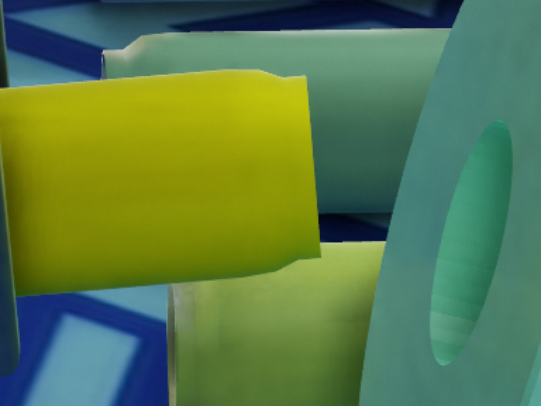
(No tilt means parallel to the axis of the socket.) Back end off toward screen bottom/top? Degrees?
Toward screen bottom, 18°
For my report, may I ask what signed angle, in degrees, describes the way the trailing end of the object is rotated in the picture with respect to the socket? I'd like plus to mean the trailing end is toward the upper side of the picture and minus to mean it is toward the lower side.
-18°
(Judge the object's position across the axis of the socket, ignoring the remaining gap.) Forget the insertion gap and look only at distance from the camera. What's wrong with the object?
Too far from the camera.
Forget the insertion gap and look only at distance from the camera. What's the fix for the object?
Move it toward the camera.
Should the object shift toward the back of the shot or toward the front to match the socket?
Toward the front
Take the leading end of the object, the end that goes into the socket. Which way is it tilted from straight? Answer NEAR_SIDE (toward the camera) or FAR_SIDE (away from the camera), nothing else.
NEAR_SIDE
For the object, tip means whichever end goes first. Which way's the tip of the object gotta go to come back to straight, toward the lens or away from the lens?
Away
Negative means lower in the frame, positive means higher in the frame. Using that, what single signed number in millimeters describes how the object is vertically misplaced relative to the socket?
+3.7 mm
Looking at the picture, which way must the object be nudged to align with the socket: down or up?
Down
